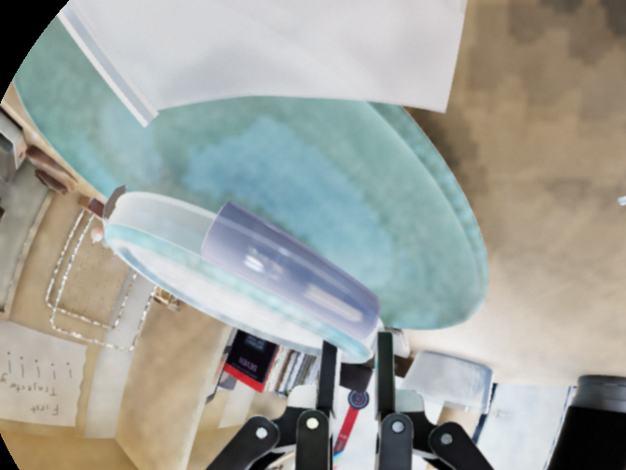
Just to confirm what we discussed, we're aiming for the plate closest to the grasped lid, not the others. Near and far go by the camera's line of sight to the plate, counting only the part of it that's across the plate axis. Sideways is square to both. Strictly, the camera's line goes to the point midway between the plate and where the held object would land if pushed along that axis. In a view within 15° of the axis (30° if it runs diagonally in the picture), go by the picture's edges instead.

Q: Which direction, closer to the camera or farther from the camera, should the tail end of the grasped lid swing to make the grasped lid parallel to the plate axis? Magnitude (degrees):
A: 8 deg farther
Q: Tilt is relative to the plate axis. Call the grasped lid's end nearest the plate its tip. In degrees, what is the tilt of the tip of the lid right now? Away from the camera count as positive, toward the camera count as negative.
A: +8°
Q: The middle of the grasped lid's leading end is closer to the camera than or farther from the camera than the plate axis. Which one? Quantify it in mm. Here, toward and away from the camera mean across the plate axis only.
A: Can't tell exactly from this view: somewhere between 7 mm farther and 19 mm farther. I'd look again from closer, or from another side.
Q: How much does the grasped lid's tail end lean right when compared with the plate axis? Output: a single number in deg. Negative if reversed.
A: -1
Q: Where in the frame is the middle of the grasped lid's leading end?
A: (241, 280)
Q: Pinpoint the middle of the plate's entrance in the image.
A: (208, 236)
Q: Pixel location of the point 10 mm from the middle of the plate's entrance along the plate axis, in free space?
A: (199, 252)
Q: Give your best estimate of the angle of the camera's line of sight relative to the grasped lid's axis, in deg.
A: 77
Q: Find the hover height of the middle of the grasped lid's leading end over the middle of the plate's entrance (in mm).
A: 12
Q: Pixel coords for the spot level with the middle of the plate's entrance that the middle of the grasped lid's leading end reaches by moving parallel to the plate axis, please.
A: (250, 262)
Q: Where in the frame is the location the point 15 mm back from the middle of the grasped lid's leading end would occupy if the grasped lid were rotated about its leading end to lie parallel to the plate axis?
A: (231, 304)
